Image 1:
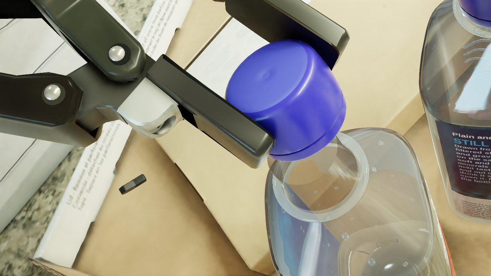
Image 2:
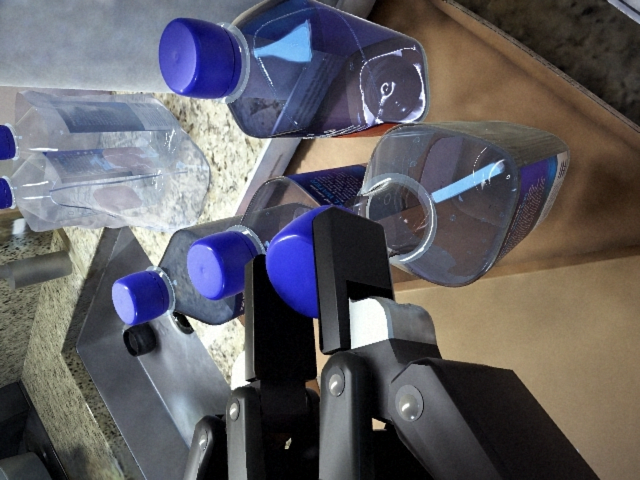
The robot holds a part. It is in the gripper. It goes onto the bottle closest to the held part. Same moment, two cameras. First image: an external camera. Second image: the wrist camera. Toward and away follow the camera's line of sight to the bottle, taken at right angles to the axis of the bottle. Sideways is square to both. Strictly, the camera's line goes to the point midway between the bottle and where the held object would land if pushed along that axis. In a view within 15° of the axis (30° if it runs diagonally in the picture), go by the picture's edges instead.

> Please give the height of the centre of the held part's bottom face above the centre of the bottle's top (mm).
7.2

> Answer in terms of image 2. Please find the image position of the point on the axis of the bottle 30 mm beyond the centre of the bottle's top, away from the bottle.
[305, 253]

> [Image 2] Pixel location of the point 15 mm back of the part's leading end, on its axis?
[315, 267]

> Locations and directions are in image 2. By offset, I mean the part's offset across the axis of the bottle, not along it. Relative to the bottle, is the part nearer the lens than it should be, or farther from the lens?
Farther

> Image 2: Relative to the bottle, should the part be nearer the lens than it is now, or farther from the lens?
Nearer

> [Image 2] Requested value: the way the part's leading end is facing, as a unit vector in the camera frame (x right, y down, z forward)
[0.53, -0.42, 0.74]

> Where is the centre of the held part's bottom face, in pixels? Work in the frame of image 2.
[340, 246]

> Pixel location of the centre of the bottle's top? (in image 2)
[364, 230]

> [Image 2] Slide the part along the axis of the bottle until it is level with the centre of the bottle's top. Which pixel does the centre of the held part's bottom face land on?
[352, 241]

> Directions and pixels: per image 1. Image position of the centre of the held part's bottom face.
[302, 121]

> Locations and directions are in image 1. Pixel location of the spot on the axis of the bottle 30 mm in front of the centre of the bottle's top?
[264, 100]

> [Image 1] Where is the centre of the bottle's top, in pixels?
[301, 150]

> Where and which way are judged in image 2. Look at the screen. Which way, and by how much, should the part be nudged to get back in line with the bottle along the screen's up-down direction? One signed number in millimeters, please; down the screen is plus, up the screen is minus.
-1.9 mm

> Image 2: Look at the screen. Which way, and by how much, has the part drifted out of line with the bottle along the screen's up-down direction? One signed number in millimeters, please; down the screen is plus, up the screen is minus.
+1.9 mm

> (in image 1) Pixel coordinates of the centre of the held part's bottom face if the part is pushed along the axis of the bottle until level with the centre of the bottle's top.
[309, 132]

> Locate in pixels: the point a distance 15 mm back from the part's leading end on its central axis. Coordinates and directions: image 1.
[277, 90]

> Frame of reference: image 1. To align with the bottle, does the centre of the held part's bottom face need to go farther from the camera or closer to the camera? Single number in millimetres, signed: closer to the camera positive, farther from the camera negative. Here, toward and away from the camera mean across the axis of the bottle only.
3.5

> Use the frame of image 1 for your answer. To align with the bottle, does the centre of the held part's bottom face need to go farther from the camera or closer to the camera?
Closer
